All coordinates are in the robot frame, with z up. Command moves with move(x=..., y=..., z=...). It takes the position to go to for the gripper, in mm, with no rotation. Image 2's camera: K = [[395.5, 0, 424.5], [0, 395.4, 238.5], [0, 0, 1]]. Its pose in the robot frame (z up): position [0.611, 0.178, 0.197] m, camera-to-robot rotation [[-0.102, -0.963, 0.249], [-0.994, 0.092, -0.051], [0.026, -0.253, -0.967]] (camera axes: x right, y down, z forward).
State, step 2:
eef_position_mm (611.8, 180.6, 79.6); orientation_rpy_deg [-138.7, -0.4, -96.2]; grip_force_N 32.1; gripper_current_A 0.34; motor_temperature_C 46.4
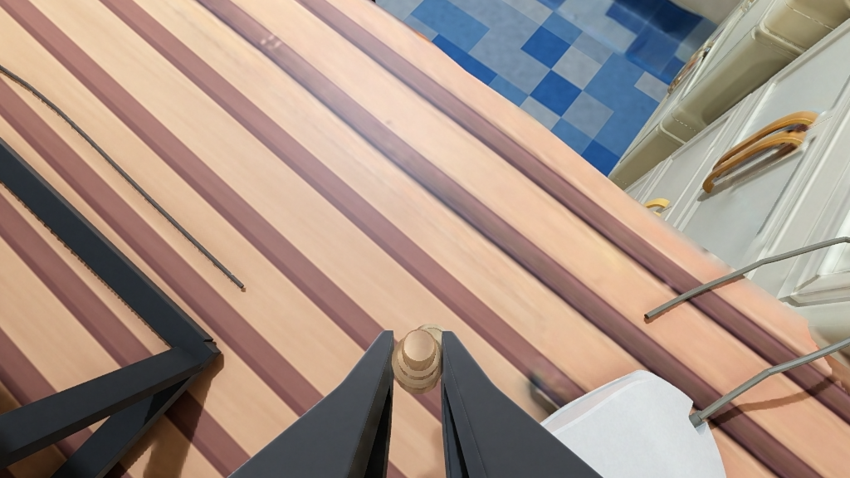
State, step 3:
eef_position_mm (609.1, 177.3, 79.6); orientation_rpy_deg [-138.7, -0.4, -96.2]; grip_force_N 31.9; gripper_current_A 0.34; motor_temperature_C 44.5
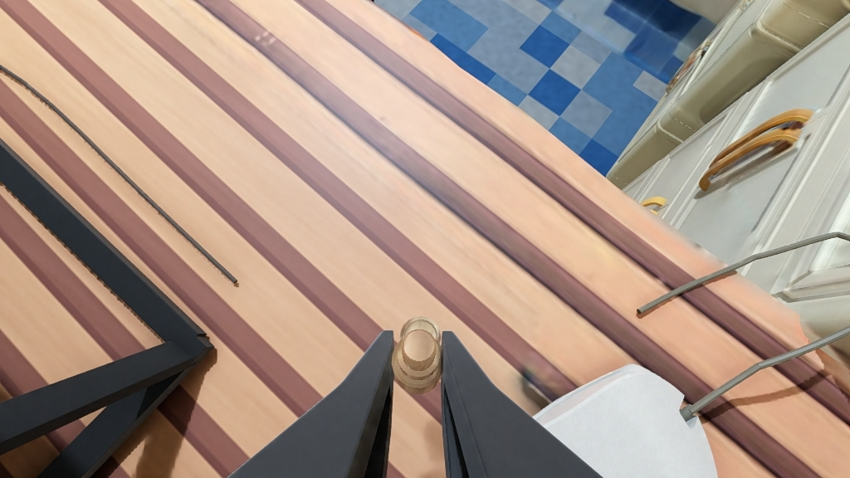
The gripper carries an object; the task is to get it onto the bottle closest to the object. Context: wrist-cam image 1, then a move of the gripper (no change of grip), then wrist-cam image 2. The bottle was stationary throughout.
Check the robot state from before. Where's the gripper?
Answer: (609.1, 177.3, 79.6)
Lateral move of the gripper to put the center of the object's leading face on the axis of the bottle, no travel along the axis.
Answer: move(x=618.0, y=175.4, z=79.6)
